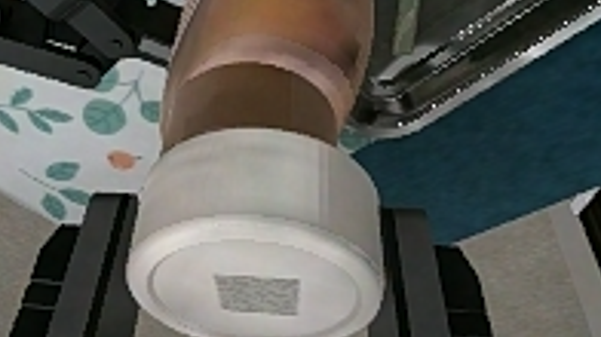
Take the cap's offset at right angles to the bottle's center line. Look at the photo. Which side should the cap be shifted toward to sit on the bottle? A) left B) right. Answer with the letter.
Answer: A
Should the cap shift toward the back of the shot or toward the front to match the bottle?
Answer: Toward the back
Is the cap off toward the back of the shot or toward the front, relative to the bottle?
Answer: Toward the front
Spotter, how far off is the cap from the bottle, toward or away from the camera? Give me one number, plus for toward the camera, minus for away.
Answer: +7.6 mm
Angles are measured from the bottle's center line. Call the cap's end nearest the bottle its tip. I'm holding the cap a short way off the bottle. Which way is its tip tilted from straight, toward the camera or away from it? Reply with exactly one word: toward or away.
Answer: toward
